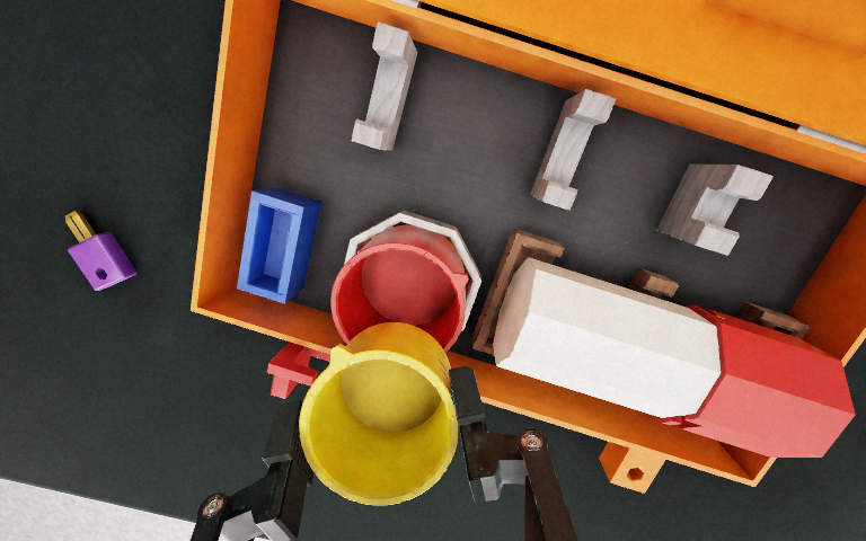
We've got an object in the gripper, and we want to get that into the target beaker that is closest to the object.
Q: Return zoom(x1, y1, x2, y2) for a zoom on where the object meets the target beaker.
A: zoom(260, 201, 600, 541)
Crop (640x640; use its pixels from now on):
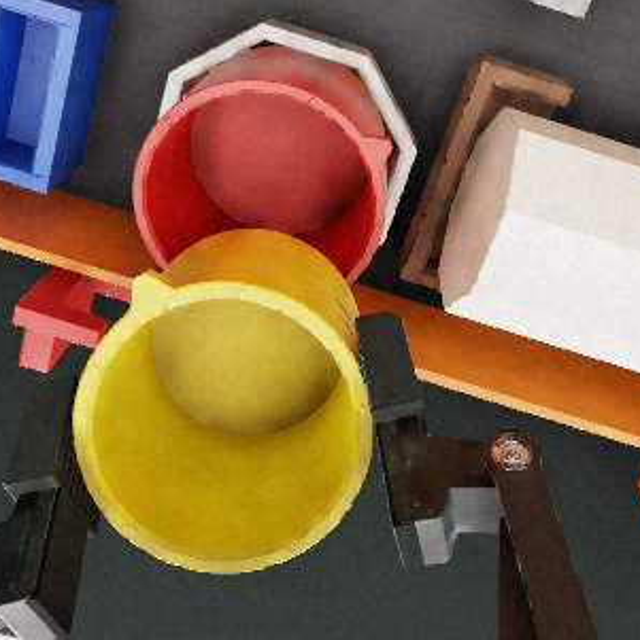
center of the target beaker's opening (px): (257, 204)
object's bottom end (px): (251, 335)
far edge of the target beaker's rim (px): (222, 300)
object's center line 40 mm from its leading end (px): (225, 421)
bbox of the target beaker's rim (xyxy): [143, 91, 374, 308]
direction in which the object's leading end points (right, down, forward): [0.00, -0.06, 1.00]
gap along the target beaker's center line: 7 mm
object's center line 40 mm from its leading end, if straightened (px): (208, 471)
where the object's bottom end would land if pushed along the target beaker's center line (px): (257, 317)
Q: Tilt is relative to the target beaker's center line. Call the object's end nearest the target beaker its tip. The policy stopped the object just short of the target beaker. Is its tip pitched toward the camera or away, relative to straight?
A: Its tip is pitched away from the camera.
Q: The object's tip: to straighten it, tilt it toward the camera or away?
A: Toward, by 14°.
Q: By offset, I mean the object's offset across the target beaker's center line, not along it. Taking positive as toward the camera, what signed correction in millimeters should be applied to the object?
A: +27 mm
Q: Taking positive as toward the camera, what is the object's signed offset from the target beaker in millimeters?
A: -27 mm
